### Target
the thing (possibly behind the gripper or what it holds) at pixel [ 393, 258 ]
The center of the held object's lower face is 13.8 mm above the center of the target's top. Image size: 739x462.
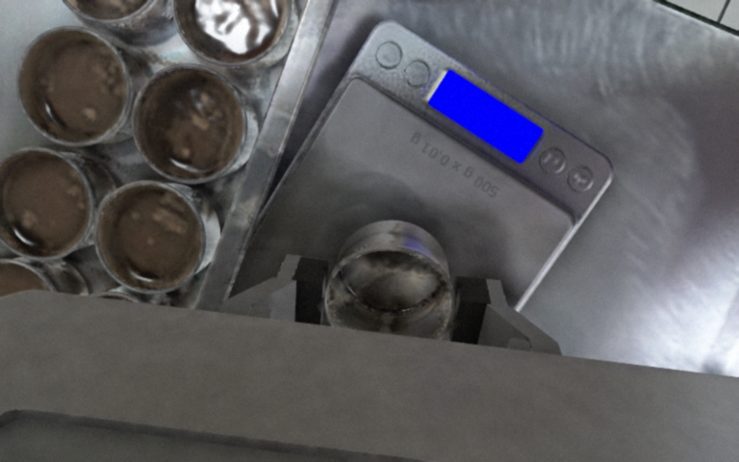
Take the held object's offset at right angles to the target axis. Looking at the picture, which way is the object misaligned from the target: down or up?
Down

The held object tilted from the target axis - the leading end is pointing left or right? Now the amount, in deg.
Right, 1 degree

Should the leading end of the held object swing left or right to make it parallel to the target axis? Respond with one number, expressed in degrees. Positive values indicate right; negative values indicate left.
-1

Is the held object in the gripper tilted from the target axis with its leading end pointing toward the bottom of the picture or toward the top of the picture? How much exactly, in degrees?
Up, 20 degrees
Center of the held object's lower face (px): [392, 267]
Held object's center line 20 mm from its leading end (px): [389, 298]
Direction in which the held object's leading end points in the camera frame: [0.08, -0.45, 0.89]
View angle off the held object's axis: 31 degrees
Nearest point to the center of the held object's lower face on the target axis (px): [393, 265]
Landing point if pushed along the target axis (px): [393, 260]
